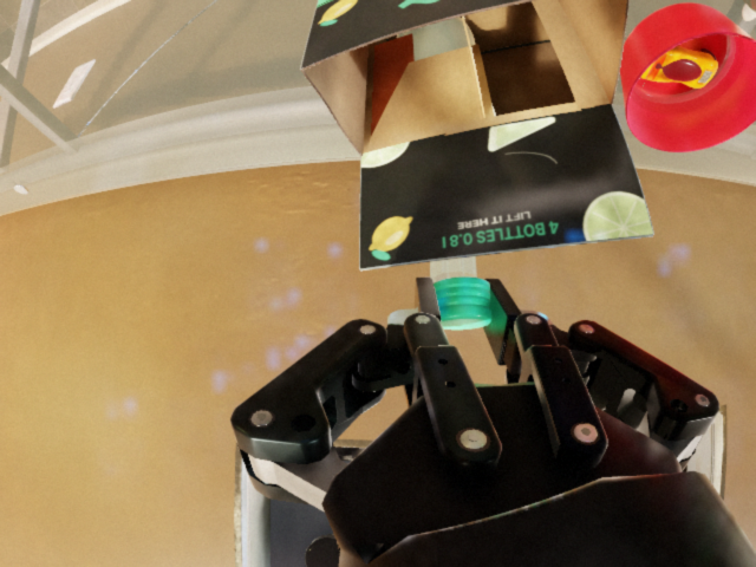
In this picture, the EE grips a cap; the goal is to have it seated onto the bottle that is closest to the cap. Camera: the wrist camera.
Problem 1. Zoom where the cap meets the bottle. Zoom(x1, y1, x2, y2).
zoom(390, 230, 510, 350)
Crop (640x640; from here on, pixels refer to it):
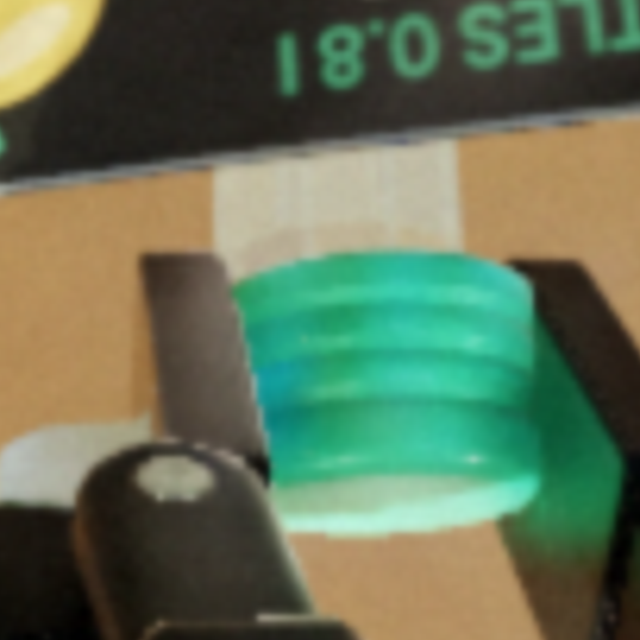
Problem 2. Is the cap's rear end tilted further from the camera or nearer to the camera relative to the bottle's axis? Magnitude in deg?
0°
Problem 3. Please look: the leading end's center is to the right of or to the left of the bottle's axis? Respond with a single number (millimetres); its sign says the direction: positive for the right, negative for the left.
2.5
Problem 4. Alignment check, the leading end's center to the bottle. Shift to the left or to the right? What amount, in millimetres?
2.5 mm left
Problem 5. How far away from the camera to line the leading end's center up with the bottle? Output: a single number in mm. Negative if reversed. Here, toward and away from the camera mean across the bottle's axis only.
-3.0
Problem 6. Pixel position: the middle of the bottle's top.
(341, 257)
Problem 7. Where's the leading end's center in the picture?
(374, 296)
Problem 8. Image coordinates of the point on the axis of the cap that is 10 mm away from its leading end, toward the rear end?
(379, 419)
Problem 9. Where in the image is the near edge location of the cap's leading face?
(373, 244)
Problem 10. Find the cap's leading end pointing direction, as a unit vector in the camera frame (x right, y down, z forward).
[0.02, -0.95, 0.31]
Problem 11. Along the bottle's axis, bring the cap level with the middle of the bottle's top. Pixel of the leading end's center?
(373, 267)
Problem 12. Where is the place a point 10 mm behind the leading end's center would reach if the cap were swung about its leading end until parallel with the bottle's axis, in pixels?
(379, 419)
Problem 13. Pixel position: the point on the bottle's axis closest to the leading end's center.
(342, 287)
